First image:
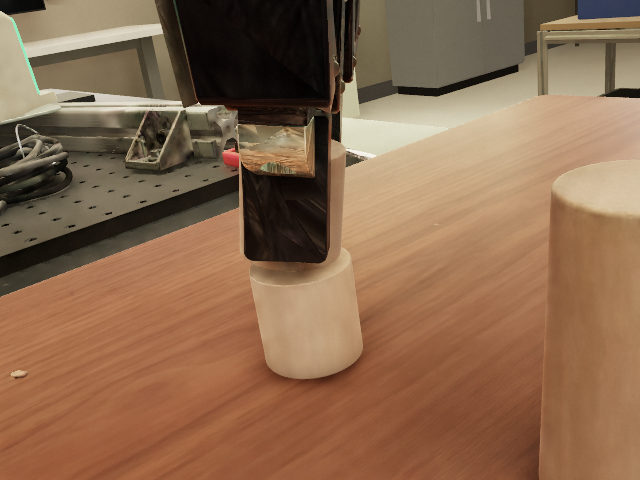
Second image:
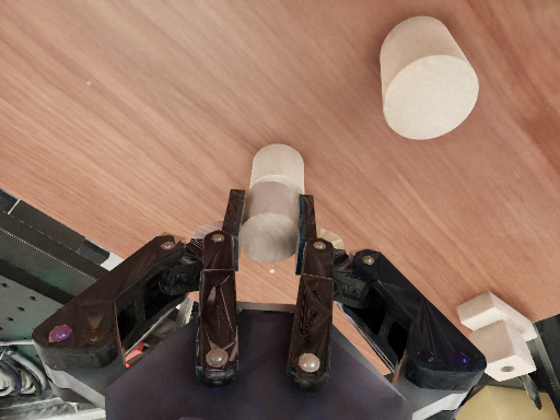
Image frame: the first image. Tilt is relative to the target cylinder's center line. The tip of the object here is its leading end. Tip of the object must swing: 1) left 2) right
2
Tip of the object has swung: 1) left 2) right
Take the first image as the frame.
1
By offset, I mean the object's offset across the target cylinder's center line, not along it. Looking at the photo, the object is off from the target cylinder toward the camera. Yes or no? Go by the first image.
No
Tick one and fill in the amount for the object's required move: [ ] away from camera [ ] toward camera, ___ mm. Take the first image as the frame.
Toward camera, 3.3 mm
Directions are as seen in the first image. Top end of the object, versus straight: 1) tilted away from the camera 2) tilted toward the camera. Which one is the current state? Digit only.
2
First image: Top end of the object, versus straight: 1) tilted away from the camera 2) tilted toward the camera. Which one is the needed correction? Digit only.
1
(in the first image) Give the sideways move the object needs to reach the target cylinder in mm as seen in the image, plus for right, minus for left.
+2.0 mm
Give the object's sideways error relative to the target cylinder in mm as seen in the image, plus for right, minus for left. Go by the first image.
-2.0 mm
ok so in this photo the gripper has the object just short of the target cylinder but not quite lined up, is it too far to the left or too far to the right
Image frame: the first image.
too far to the left
